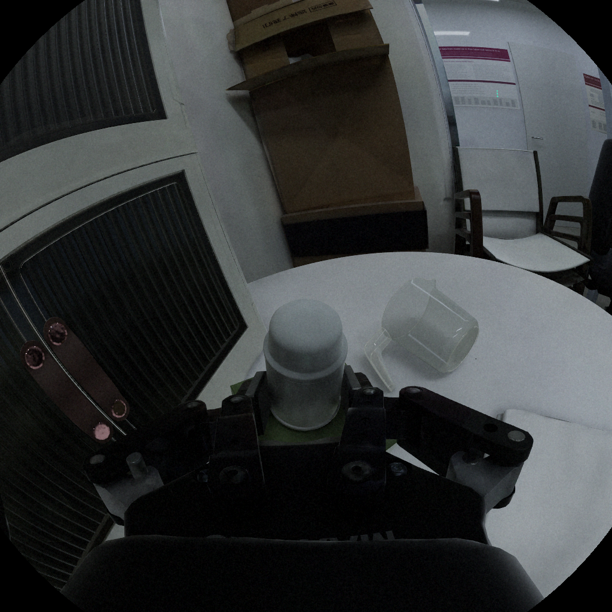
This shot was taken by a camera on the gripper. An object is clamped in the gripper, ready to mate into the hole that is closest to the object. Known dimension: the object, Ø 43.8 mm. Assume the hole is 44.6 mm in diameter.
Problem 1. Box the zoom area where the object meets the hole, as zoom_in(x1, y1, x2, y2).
zoom_in(190, 270, 430, 510)
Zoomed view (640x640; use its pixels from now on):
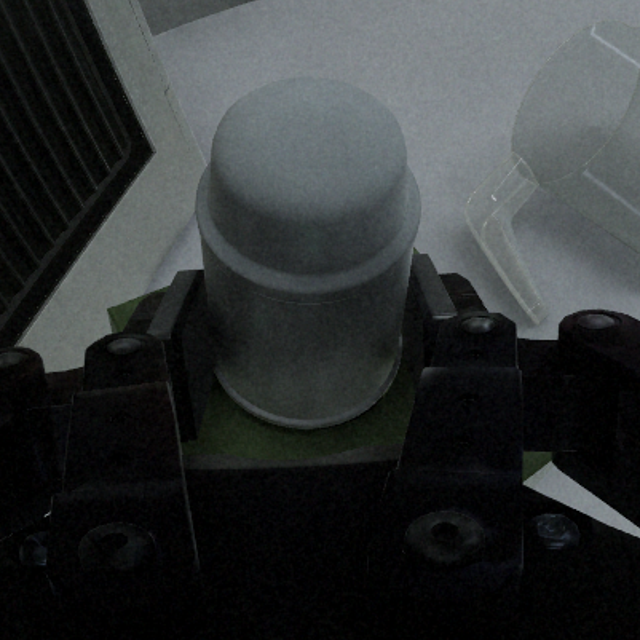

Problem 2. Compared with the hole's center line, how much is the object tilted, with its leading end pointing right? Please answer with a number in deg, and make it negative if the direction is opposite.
3

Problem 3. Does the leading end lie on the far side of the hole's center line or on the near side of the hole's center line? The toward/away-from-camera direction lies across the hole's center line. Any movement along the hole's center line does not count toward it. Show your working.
Leading end at x=305, y=342, hole at x=305, y=345
Gap along the axis ≈ 5.0 mm
Pushed straight in, it lands at x=303, y=352
Its miss has a component of 7.7 px to the near side
Scale that way ≈ 3.56 px/mm
Offset = 7.7 / 3.56 = 2.2 mm
Final answer: near side

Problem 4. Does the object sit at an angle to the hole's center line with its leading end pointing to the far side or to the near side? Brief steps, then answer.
Leading end at x=305, y=342
50 mm back along its center line: x=311, y=211
If it were straight, that would be at x=329, y=191
The difference has a component of 21.5 px to the near side
At about 4.17 px/mm, that's 21.5 / 4.17 = 5.2 mm
Its back end leans asin(5.2 / 50) = 6° that way, so its leading end points to the far side
Final answer: far side

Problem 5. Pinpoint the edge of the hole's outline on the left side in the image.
x=212, y=329

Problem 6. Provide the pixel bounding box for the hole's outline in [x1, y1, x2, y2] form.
[210, 271, 397, 430]

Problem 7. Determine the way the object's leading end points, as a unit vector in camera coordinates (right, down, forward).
[-0.03, 0.73, 0.69]

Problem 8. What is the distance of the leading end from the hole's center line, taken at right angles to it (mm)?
2.2
